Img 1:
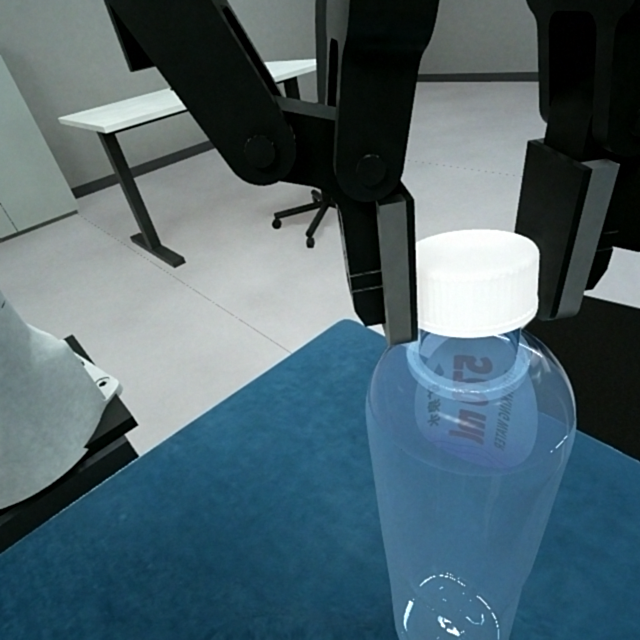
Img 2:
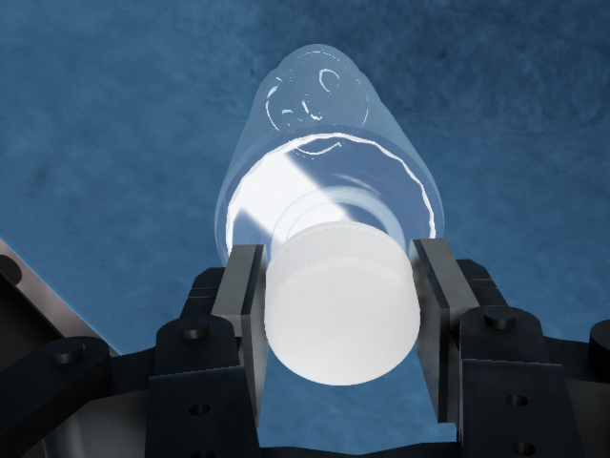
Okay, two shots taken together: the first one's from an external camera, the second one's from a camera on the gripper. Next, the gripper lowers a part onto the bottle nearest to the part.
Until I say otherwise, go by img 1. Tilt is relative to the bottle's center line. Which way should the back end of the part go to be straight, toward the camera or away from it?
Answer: Toward the camera, by 8°.
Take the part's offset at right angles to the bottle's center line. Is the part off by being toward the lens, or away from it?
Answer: Away from the lens, 2 mm.
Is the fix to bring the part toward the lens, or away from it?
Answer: Toward the lens, 2 mm.
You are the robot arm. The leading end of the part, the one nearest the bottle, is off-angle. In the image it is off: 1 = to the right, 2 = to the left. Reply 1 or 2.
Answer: 1
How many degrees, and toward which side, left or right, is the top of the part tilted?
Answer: 4 degrees, left
